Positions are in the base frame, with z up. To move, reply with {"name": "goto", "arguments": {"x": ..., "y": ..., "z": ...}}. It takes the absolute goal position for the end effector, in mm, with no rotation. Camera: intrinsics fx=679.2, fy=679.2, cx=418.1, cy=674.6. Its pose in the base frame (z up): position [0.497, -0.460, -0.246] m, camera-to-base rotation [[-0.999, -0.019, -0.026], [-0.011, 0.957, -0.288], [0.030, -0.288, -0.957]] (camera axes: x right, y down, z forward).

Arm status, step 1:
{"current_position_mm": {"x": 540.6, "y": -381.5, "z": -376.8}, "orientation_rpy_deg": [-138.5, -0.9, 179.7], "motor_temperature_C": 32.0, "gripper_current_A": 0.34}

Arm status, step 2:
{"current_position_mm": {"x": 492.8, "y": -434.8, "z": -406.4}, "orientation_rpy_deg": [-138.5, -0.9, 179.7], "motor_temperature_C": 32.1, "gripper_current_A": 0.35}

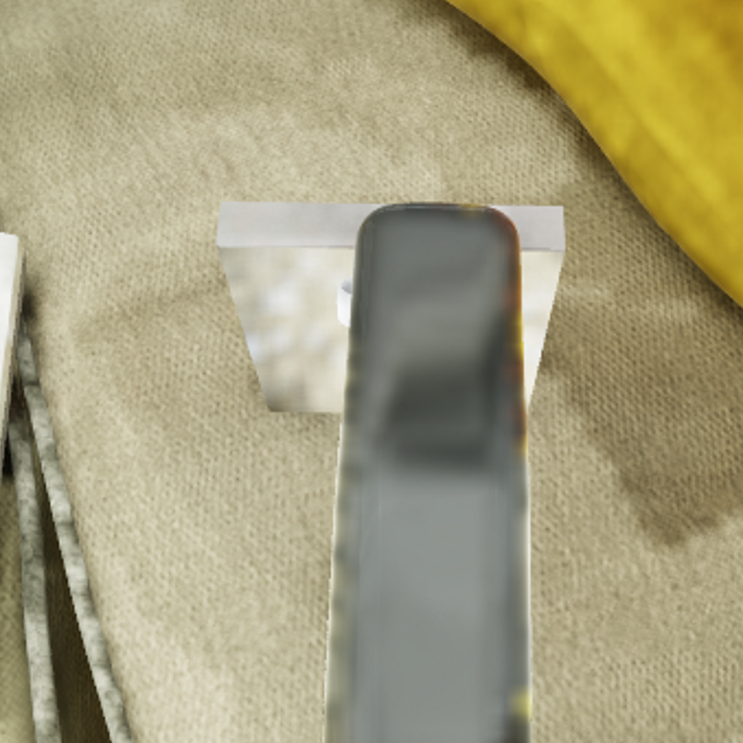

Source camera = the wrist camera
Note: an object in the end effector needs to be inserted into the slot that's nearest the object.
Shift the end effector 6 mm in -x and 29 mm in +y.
{"name": "goto", "arguments": {"x": 486.8, "y": -405.8, "z": -406.4}}
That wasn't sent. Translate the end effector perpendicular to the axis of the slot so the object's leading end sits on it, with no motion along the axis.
{"name": "goto", "arguments": {"x": 499.6, "y": -434.8, "z": -434.5}}
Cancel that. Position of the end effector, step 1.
{"x": 540.6, "y": -381.5, "z": -376.8}
